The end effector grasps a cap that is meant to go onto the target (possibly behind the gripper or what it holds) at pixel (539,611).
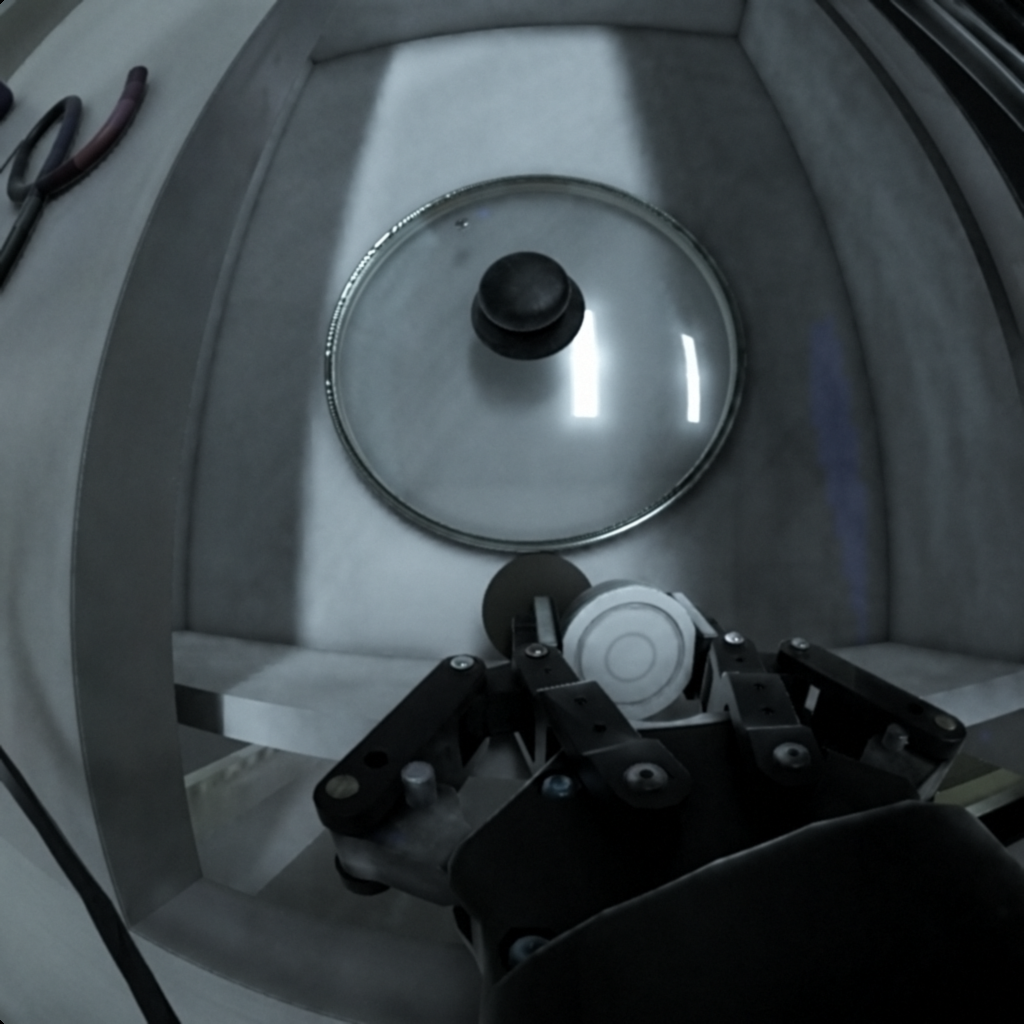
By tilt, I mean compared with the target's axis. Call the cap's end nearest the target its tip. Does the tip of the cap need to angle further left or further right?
Further right

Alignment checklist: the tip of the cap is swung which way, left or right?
left

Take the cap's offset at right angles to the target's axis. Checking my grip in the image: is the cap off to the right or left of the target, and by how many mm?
Right, 26 mm

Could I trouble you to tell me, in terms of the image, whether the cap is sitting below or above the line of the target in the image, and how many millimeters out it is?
Below, 9 mm

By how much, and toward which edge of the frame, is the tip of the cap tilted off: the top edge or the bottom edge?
10.7° toward the top edge
